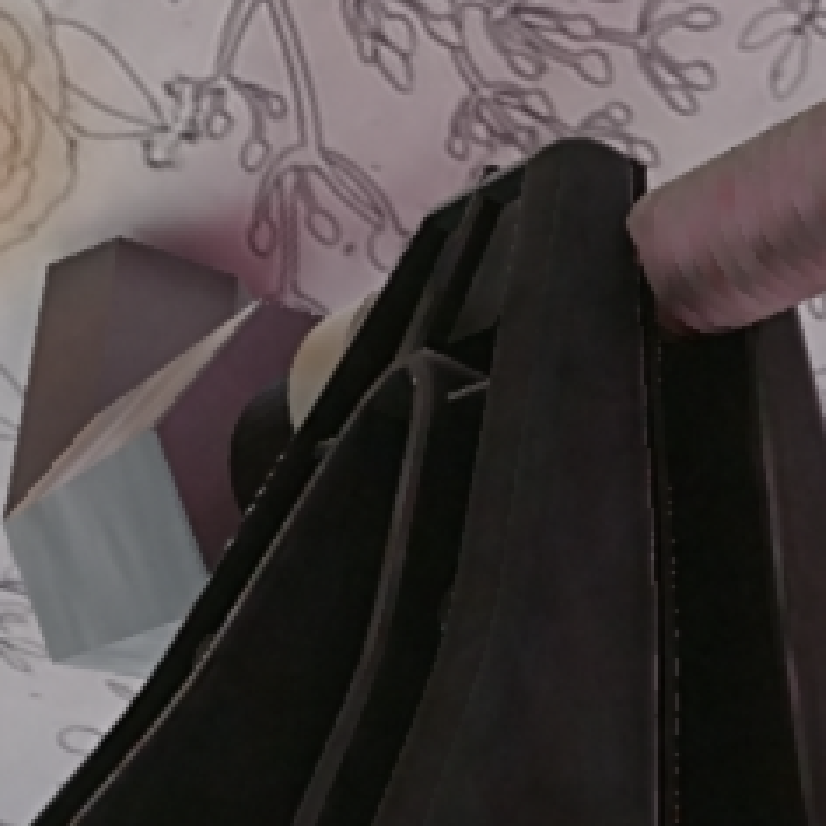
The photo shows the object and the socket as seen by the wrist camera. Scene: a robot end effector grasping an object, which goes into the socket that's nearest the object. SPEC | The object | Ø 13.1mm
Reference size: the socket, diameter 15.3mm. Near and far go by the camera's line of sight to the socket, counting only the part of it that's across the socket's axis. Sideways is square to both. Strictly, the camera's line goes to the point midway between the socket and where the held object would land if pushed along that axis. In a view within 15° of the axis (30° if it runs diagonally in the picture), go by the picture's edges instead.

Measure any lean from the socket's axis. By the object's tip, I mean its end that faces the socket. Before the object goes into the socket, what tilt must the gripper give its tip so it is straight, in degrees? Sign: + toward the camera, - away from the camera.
-6°
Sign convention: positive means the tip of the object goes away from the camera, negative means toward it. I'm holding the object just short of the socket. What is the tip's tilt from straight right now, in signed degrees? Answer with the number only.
-6
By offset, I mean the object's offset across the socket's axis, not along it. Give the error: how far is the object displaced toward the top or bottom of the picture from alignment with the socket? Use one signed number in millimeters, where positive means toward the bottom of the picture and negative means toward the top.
-2.3 mm
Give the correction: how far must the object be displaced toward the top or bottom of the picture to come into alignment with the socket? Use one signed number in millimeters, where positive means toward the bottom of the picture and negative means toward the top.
+2.3 mm
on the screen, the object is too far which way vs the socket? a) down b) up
b
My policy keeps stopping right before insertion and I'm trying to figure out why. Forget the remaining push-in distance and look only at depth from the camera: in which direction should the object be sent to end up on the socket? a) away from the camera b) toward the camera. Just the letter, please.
a
